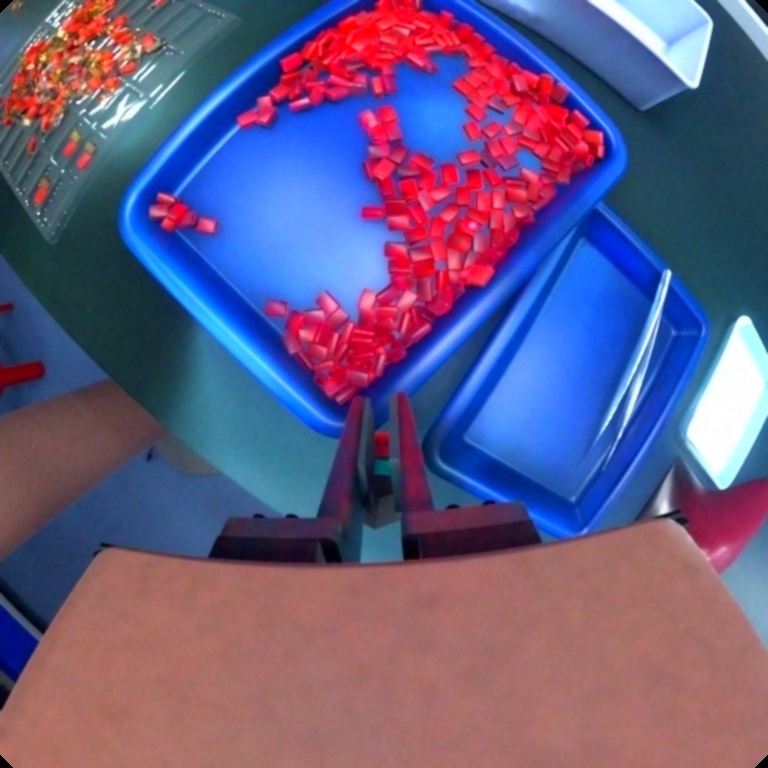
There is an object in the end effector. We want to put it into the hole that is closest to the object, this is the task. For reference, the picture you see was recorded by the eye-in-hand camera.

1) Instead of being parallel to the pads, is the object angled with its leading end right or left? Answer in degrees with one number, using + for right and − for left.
-11
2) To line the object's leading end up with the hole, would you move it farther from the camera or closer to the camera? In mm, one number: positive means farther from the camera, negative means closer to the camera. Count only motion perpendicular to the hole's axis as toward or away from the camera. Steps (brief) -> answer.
Leading end at (382, 452), hole at (379, 467)
Gap along the axis ≈ 8.5 mm
Pushed straight in, it lands at (380, 466)
Its miss has a component of 0.4 px farther from the camera
Scale that way ≈ 1.47 px/mm
Offset = 0.4 / 1.47 = 0.3 mm
=> -0.3
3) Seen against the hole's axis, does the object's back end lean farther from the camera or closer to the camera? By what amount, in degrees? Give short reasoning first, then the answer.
Leading end at (382, 452)
10 mm back along its center line: (385, 438)
If it were straight, that would be at (385, 433)
The difference has a component of 3.9 px closer to the camera
At about 1.43 px/mm, that's 3.9 / 1.43 = 2.7 mm
Its back end leans asin(2.7 / 10) = 16° that way, so its leading end points farther from the camera
=> closer, 16°
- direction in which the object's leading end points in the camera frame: [-0.10, 0.71, 0.70]
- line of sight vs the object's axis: 35°
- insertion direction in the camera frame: [-0.11, 0.88, 0.47]
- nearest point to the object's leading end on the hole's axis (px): (381, 452)
